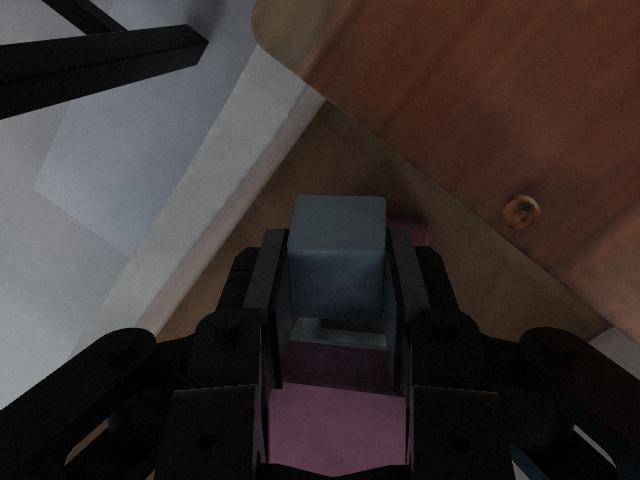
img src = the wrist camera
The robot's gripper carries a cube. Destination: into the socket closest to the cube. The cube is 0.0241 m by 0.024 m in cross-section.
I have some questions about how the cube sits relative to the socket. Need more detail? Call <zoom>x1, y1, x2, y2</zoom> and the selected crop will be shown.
<zoom>200, 180, 420, 400</zoom>
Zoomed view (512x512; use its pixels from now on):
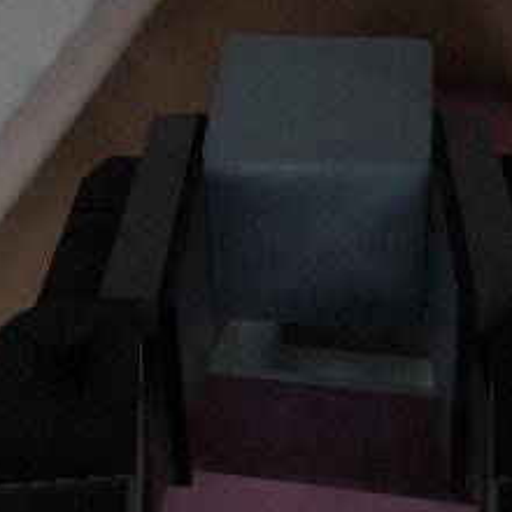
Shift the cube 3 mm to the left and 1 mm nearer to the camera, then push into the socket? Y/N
No. That move goes the wrong way. Tilt the cube's back end 13.8° further from the camera, pivoting on its leading end. Twist it 7.0° clockwise, as seen from its back end. Shift the cube 3 mm to the right and 1 mm nearer to the camera. Then push it straight in.
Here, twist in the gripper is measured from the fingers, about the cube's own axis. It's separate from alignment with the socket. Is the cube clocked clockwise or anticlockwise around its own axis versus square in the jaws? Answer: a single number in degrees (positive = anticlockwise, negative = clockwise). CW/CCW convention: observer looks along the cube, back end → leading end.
-3.9
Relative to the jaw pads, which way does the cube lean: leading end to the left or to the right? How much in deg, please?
0.0°
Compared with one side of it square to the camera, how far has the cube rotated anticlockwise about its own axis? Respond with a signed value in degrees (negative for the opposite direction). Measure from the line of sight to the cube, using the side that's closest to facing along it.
-4.5
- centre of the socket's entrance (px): (349, 315)
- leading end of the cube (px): (324, 254)
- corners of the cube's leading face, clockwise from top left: (238, 185), (424, 192), (423, 333), (212, 323)
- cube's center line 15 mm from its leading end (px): (323, 158)
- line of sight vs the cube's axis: 45.8°
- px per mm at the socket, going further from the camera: 4.5
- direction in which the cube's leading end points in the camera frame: [0.04, 0.78, 0.62]
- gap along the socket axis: 8 mm
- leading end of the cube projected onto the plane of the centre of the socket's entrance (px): (326, 312)
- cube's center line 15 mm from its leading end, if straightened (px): (321, 142)
